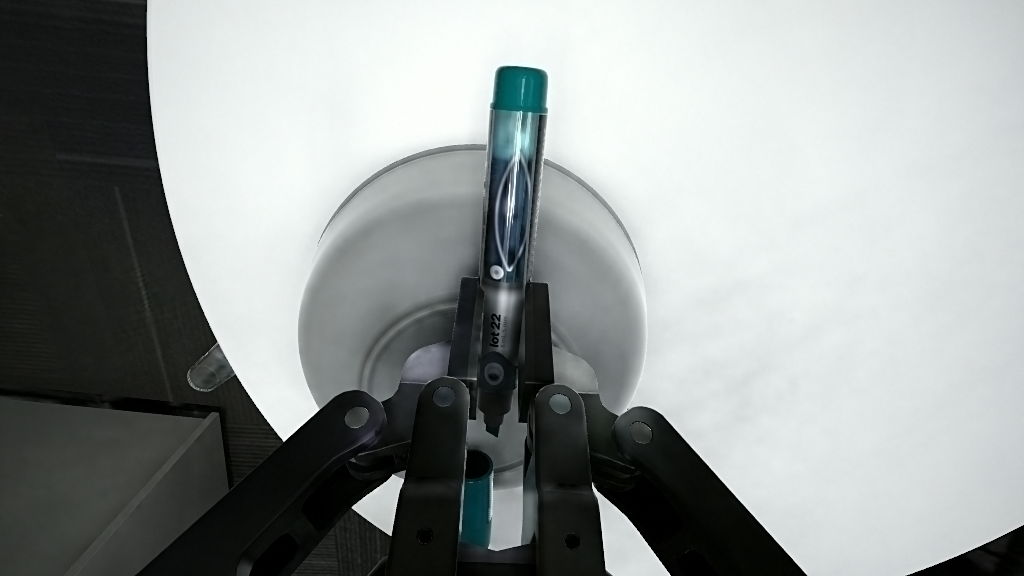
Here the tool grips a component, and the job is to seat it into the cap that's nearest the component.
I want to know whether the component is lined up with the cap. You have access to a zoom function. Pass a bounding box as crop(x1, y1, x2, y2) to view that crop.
crop(400, 360, 550, 510)
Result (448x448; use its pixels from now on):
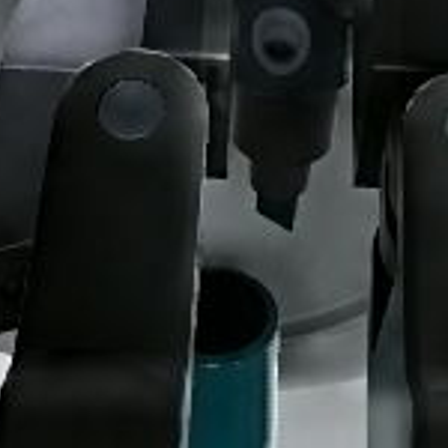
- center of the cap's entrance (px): [214, 312]
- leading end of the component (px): [282, 220]
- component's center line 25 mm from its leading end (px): [296, 51]
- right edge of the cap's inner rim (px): [268, 315]
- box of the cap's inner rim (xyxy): [160, 272, 268, 355]
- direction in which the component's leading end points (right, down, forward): [-0.08, 0.91, 0.41]
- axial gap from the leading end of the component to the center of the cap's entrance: 15.7 mm
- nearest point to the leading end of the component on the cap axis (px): [221, 214]
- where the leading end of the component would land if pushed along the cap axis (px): [273, 317]
